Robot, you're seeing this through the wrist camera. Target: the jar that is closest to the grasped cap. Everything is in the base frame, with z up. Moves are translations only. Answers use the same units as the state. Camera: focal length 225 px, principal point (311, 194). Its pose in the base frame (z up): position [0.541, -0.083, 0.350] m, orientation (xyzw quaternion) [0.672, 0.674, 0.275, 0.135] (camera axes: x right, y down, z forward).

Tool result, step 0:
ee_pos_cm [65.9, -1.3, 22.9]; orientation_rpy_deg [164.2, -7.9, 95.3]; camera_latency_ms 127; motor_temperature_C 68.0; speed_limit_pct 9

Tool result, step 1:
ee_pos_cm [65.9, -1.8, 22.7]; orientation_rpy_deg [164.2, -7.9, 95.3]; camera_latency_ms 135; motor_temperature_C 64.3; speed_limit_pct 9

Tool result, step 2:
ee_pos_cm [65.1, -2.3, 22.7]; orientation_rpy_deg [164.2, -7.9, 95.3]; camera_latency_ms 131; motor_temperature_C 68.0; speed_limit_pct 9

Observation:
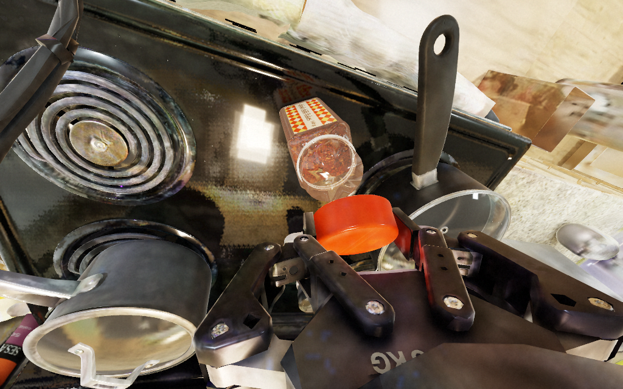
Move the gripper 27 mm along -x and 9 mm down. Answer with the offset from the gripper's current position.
[-2.7, 0.0, -0.9]
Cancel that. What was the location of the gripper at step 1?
[65.9, -1.8, 22.7]
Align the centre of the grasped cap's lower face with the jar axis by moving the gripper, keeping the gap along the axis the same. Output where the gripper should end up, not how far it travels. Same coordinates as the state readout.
[63.7, -2.9, 22.7]
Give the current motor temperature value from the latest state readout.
68.0 C
